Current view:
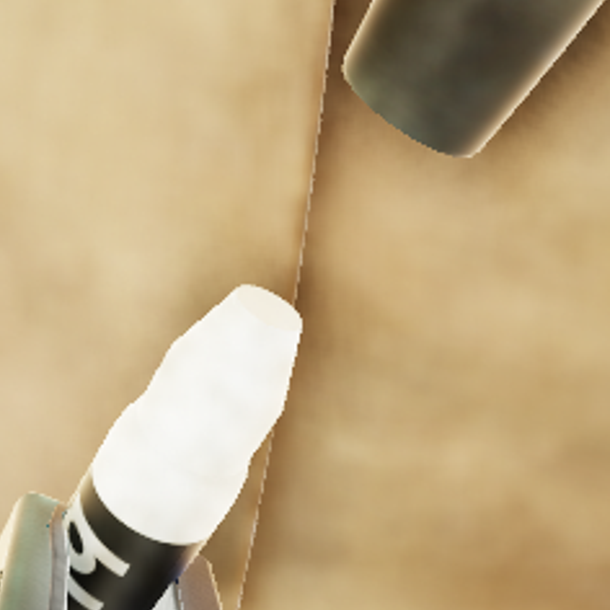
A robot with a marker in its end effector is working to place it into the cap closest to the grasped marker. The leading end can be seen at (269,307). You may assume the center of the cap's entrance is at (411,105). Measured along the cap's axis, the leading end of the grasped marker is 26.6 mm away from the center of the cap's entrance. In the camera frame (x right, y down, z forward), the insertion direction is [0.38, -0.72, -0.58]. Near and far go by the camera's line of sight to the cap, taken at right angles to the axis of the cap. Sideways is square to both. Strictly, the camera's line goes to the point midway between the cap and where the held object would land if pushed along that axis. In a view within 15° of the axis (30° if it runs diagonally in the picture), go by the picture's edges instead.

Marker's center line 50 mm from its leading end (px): (90,592)
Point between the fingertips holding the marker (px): (93,577)
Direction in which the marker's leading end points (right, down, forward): [0.40, -0.81, -0.42]
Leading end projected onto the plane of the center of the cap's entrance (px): (405,108)
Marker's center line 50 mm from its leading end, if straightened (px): (97,541)
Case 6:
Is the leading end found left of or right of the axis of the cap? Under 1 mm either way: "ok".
ok
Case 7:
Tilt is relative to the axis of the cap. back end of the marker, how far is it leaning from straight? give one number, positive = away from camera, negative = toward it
-10°
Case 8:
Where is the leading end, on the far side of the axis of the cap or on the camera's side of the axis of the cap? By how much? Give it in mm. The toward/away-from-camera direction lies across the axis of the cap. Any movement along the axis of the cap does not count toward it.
Camera's side, 1.9 mm
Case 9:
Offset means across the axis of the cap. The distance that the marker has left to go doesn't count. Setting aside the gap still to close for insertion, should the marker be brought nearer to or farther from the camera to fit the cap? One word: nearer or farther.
farther
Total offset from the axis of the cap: 1.9 mm
